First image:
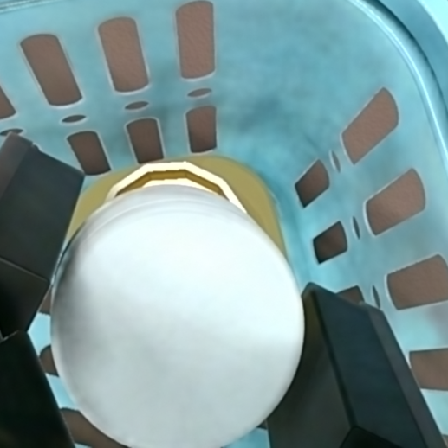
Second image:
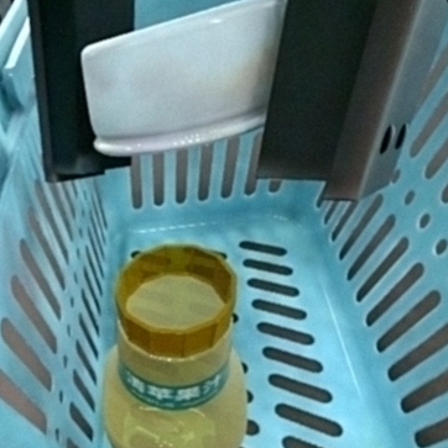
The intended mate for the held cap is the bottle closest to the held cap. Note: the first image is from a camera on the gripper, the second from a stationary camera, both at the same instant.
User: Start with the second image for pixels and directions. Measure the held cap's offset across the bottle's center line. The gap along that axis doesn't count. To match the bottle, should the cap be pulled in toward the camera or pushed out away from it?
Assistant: Pulled in

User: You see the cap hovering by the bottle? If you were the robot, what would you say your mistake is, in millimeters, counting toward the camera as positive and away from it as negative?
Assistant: -13.8 mm

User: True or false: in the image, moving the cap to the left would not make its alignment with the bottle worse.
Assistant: True

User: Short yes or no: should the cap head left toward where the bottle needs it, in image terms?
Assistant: Yes

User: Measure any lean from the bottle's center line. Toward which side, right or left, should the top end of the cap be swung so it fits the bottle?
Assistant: right

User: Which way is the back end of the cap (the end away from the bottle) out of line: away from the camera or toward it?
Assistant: Away from the camera

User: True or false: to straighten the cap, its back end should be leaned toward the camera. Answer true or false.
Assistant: true

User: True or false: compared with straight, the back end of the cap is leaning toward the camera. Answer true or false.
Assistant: false
